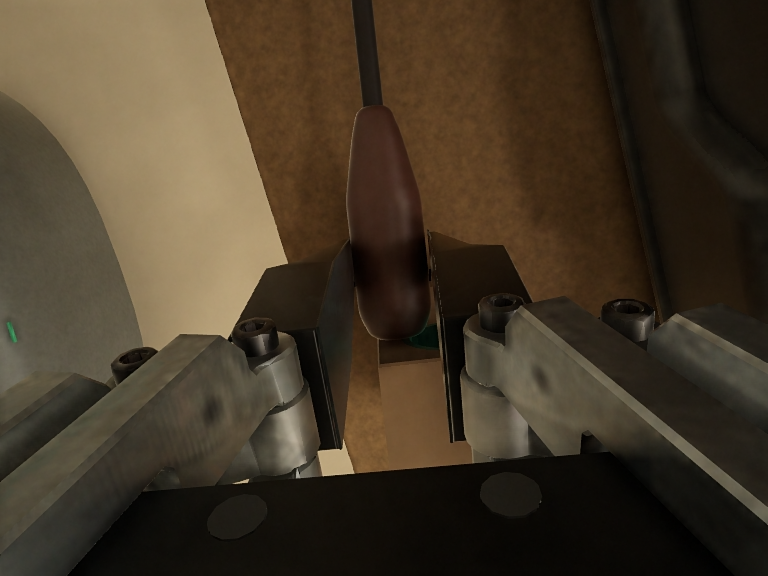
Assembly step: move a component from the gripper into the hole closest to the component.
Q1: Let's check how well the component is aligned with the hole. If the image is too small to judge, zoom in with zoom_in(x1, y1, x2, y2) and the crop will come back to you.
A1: zoom_in(210, 90, 560, 440)
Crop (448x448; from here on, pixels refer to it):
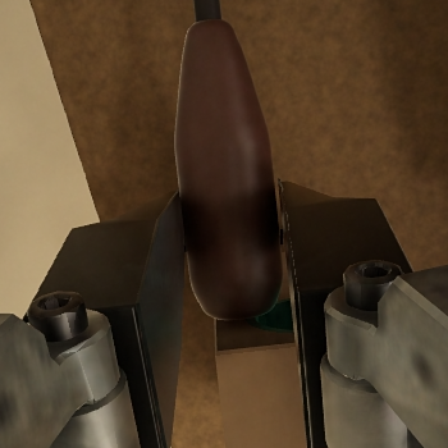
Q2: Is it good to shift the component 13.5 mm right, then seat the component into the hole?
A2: No. Swing the component's back end 2.9 degrees closer to the camera, pivoting on its leading end. Then make that move, and guide it straight in.
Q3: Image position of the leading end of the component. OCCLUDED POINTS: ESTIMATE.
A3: [240, 314]
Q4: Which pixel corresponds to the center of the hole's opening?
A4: [315, 312]
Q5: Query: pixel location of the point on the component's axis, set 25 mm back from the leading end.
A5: [225, 177]
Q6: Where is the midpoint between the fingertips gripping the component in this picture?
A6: [229, 197]
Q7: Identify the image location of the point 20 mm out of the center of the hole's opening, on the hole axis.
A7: [306, 201]
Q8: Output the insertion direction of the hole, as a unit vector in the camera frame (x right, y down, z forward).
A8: [0.11, 0.98, 0.17]
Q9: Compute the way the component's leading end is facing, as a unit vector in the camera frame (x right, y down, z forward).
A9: [0.11, 0.99, 0.12]
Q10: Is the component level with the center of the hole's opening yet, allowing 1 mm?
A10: yes
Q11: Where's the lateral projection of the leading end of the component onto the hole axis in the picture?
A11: [315, 309]
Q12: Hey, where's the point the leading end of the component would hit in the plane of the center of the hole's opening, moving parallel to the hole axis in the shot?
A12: [240, 317]
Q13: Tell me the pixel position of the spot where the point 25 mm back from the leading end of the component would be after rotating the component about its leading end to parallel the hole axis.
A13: [226, 177]
